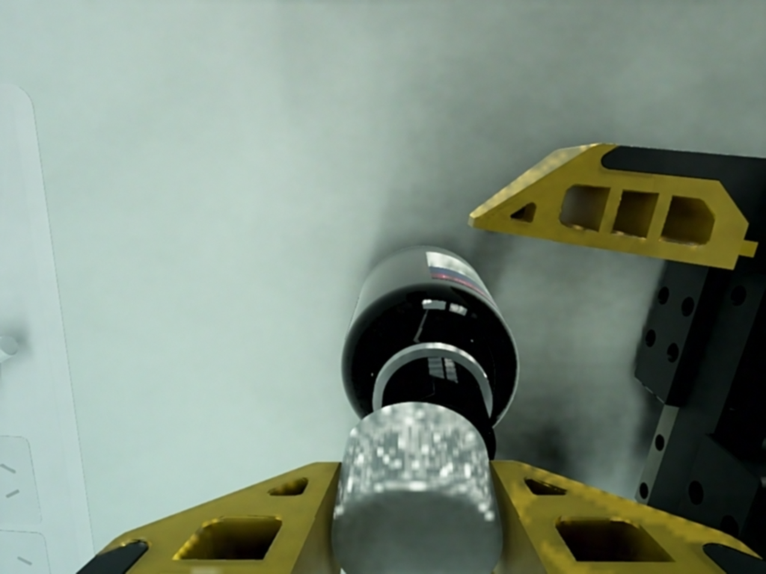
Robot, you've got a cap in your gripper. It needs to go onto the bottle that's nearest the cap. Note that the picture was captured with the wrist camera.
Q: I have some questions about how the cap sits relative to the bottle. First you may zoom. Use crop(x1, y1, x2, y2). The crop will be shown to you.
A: crop(260, 280, 540, 560)
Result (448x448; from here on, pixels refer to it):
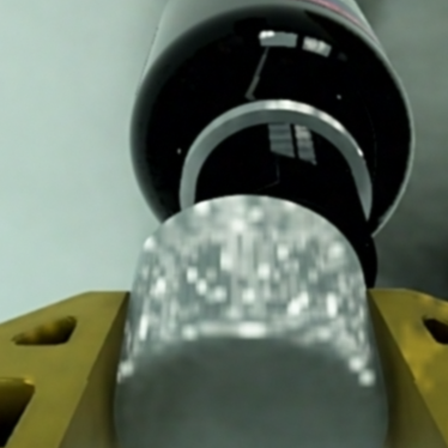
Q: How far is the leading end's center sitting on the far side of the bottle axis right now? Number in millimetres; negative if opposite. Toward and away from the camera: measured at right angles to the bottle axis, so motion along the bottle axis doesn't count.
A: 0
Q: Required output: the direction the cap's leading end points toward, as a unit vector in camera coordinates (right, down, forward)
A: [0.04, -0.41, 0.91]
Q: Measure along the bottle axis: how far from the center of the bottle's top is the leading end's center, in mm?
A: 4 mm
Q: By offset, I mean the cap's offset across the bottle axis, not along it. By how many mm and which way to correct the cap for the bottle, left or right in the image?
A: 4 mm right
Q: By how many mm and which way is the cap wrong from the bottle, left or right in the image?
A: 4 mm left
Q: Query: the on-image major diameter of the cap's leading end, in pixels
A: 230 px
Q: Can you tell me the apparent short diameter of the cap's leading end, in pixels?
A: 177 px
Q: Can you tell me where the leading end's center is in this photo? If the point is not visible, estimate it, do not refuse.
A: (247, 288)
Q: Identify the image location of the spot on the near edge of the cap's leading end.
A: (239, 194)
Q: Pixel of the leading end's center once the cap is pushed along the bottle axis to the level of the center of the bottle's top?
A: (246, 271)
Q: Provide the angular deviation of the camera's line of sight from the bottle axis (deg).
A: 32 degrees
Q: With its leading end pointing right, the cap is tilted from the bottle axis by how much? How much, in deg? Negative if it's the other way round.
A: 1
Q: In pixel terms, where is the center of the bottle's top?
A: (282, 267)
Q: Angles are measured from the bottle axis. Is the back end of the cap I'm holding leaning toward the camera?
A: No.
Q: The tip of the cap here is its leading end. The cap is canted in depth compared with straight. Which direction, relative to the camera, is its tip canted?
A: Toward the camera
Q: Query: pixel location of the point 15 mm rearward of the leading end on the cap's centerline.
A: (249, 394)
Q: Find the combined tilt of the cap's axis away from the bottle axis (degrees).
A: 9 degrees
